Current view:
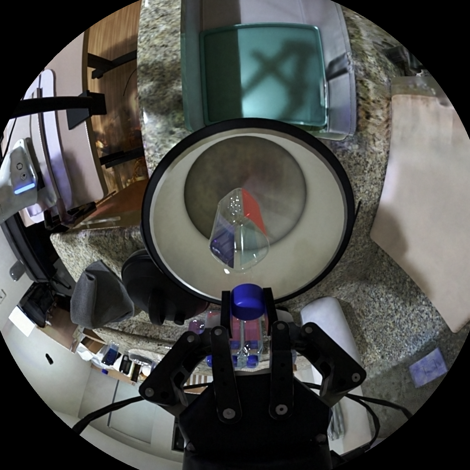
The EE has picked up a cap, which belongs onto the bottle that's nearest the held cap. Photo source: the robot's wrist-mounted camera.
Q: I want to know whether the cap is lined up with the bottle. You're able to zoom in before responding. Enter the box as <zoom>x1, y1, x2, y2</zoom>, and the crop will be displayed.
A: <zoom>200, 240, 300, 340</zoom>
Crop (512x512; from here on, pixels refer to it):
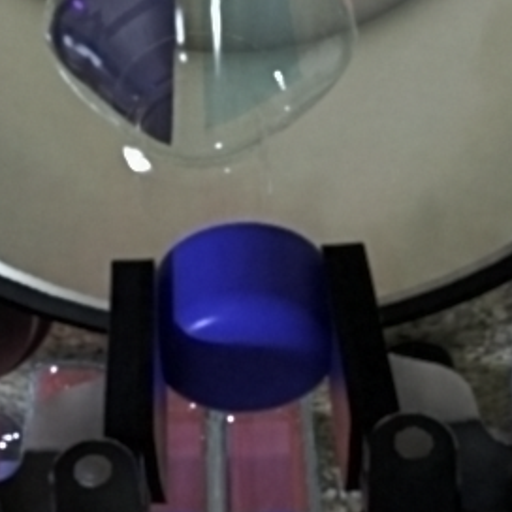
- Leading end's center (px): [242, 283]
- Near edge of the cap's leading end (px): [241, 220]
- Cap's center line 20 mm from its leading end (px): [246, 371]
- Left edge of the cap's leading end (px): [155, 286]
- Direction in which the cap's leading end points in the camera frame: [0.02, -0.46, 0.89]
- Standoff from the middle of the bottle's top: 17 mm
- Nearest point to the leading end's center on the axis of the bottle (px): [205, 259]
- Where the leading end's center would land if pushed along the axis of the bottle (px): [238, 215]
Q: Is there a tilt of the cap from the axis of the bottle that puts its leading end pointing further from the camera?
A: Yes
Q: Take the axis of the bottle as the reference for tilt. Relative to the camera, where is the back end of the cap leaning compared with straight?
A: Toward the camera
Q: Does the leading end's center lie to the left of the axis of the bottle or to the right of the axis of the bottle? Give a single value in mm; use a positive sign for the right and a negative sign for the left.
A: 6
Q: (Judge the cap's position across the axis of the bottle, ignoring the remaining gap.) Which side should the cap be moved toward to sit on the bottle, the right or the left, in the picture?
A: left
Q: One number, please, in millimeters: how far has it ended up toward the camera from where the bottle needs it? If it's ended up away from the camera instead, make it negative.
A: -7 mm
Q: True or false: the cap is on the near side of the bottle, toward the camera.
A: False
